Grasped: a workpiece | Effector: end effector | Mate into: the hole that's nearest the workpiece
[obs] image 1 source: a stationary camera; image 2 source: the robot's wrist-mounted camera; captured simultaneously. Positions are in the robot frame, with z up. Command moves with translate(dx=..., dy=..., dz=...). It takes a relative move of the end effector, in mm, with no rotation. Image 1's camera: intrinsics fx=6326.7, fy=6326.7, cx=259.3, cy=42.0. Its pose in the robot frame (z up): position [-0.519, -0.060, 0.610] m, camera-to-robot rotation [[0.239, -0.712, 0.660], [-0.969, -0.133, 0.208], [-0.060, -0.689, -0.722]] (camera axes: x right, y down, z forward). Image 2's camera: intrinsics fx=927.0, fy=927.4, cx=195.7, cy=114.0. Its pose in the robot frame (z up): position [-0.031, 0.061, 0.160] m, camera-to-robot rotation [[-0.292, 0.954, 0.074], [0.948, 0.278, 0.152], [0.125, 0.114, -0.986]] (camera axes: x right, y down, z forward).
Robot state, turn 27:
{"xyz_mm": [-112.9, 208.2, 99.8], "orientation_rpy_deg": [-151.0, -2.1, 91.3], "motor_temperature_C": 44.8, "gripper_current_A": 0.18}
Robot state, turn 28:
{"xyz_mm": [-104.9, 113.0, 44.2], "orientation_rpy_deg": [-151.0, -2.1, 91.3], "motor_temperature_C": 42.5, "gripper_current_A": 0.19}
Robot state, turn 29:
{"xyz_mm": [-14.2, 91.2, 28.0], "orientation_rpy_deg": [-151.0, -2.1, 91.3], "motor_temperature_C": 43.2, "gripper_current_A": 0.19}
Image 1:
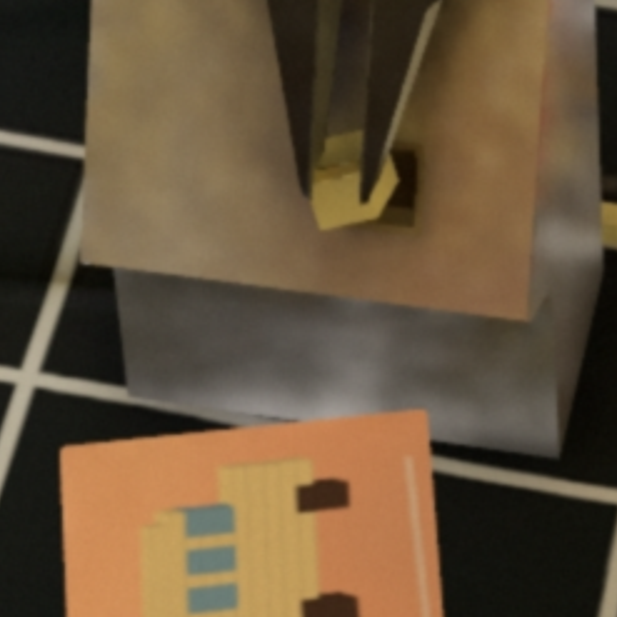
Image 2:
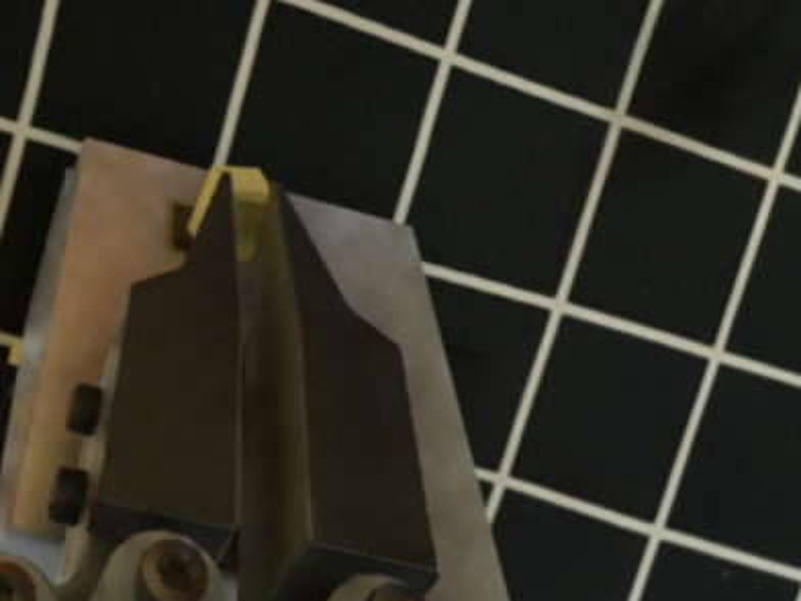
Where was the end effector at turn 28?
[-104.9, 113.0, 44.2]
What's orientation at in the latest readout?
[-151.0, -2.1, 91.3]
